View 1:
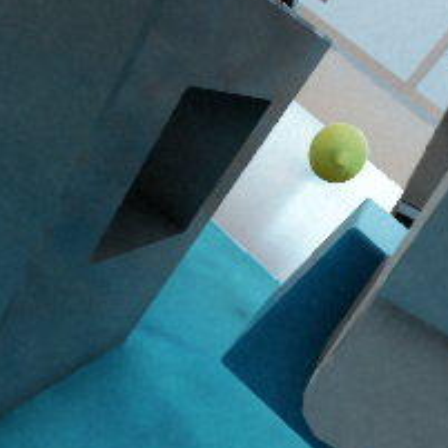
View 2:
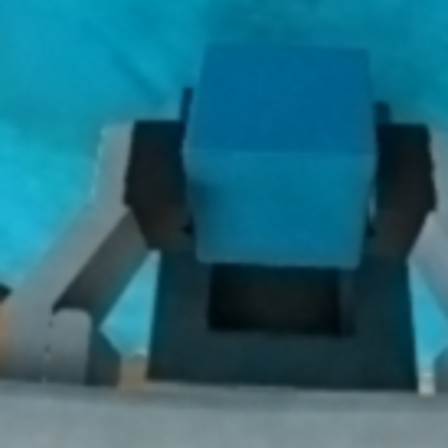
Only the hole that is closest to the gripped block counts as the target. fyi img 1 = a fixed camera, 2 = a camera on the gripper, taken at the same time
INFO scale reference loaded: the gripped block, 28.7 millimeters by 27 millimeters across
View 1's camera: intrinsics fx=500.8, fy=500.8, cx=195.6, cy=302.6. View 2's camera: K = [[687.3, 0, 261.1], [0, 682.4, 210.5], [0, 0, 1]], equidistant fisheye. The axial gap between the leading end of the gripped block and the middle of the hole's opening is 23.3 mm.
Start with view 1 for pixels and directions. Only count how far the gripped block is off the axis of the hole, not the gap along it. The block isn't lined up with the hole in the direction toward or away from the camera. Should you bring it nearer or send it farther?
Nearer
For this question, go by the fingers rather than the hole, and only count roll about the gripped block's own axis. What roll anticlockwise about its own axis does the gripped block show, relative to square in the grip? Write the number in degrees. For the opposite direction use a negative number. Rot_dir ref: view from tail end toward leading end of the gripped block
-1.9
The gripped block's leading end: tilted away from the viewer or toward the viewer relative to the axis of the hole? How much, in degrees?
toward, 5.6°
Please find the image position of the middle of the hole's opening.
x=185, y=177
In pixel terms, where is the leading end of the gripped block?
x=298, y=271
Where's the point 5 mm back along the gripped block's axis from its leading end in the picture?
x=322, y=293
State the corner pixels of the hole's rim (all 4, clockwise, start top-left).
x=188, y=85, x=273, y=100, x=184, y=232, x=84, y=267
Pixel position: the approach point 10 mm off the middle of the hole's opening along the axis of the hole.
x=231, y=218
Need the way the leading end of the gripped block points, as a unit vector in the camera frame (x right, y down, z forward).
[-0.73, -0.68, 0.06]
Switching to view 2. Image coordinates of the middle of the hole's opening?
x=281, y=271
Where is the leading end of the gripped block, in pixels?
x=281, y=208
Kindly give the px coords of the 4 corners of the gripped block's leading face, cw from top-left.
x=212, y=153, x=354, y=159, x=358, y=270, x=197, y=263
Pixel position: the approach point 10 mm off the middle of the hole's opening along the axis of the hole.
x=286, y=247
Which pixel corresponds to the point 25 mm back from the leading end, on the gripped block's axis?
x=282, y=111
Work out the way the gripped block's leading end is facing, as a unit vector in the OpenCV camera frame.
[0.01, 0.63, 0.78]
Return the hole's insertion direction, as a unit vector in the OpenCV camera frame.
[-0.07, 0.58, 0.81]
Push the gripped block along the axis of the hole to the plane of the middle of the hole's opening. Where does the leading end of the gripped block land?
x=270, y=270
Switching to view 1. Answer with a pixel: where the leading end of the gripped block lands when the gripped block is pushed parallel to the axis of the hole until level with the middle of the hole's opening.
x=191, y=178
